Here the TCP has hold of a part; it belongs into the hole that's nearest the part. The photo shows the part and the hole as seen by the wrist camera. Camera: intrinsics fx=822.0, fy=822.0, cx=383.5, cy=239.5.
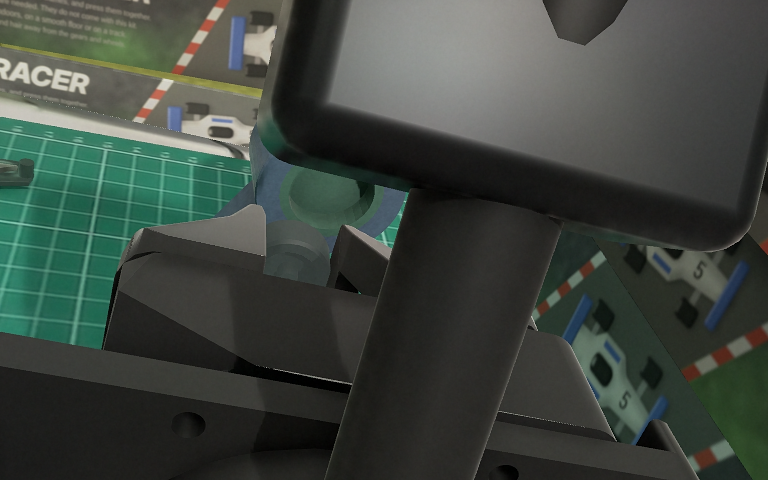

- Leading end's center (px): (287, 254)
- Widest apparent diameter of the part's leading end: 84 px
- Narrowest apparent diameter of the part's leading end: 70 px
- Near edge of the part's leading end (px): (280, 218)
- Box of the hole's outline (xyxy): [289, 157, 374, 229]
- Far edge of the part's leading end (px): (295, 288)
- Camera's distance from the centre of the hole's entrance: 22.7 cm
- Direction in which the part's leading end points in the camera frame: [-0.09, -0.51, 0.85]
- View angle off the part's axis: 32°
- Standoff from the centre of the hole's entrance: 21.1 mm
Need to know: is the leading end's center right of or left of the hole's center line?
Left
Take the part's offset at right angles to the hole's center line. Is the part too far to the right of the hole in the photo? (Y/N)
N
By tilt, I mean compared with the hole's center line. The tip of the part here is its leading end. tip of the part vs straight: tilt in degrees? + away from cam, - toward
+8°
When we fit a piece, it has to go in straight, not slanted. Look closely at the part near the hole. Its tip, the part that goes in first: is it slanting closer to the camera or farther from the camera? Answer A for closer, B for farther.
B
